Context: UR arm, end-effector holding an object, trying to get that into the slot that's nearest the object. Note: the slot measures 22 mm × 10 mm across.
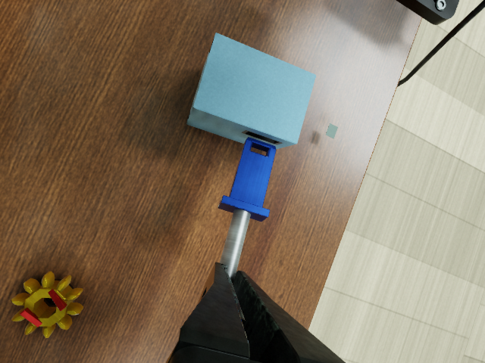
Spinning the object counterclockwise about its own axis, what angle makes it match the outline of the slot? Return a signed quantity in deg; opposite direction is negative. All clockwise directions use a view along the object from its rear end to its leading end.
-7
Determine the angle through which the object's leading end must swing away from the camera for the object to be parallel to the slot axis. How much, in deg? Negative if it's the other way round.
-18
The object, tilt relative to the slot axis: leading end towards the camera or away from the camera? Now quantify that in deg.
Away, 18 degrees
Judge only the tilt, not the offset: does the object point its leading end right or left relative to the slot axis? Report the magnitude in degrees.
Left, 1 degree
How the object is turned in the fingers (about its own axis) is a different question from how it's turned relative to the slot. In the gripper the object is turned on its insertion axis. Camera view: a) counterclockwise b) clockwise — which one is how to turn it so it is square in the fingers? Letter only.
b
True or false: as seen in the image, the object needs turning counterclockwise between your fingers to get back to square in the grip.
False
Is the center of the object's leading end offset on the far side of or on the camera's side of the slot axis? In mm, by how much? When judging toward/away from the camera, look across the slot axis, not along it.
Can't tell exactly from this view: probably between 13 mm to the camera's side and 0 mm. A closer look or another angle would help.
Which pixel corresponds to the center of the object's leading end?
x=260, y=143
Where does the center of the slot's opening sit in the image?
x=261, y=137
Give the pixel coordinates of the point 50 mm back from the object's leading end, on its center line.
x=241, y=217
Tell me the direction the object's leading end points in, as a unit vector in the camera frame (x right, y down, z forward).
[0.25, -0.89, 0.37]
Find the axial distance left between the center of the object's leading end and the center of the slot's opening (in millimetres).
5 mm
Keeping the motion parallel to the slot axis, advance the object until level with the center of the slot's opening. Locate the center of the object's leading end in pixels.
x=262, y=135
